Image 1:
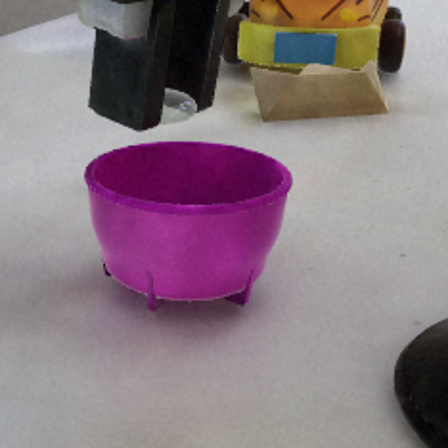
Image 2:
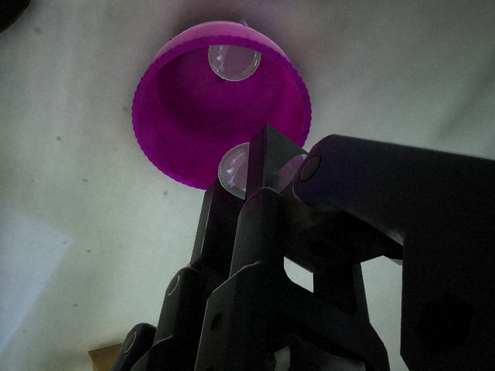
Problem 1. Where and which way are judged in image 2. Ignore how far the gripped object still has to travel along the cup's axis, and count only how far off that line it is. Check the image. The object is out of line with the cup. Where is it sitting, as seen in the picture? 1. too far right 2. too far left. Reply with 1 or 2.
1
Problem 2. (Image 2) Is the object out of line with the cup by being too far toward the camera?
No
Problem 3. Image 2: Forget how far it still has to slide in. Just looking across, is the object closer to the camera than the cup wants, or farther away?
farther away
